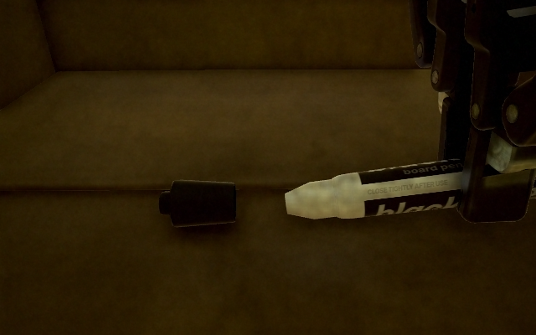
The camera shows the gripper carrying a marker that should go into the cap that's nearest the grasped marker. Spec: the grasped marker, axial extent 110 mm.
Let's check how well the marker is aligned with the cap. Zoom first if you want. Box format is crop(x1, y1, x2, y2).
crop(220, 70, 420, 270)
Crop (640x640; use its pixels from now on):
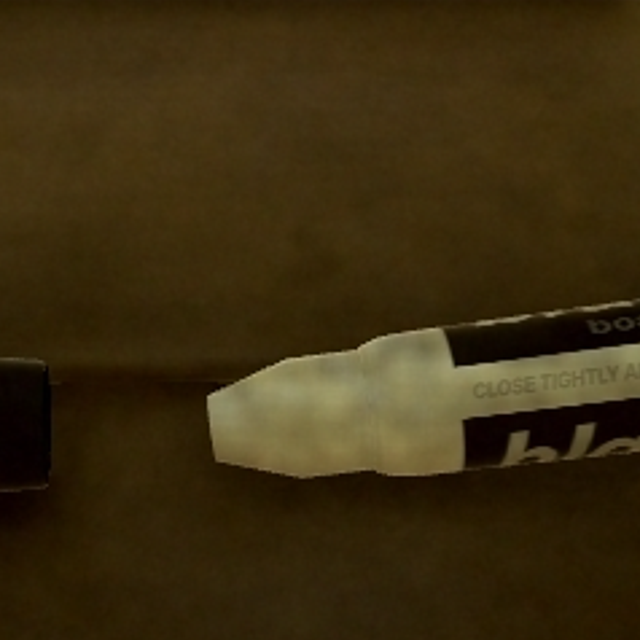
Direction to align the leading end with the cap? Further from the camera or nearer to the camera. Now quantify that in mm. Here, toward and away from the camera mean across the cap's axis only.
Can't tell exactly from this view: somewhere between 5.0 mm nearer and 13.0 mm further. I'd look again from closer, or from another side.
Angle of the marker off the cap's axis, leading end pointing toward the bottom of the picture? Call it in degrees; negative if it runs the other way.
6
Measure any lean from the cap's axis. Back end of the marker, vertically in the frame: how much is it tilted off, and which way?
6°, up
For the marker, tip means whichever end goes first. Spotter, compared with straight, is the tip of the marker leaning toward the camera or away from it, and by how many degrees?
Away from the camera, 7°
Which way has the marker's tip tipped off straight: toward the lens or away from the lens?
Away from the lens, by 7°.
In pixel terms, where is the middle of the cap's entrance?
[44, 424]
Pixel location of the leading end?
[212, 428]
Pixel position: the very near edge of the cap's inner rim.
[39, 424]
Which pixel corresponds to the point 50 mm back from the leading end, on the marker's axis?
[633, 375]
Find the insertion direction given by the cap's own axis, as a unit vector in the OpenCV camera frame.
[-1.00, 0.01, -0.02]
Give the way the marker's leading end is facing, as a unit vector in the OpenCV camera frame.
[-0.99, 0.13, 0.10]
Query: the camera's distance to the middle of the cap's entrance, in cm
14.4 cm
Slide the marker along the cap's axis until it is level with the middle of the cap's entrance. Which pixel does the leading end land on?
[46, 430]
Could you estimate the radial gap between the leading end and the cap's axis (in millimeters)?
2.1 mm
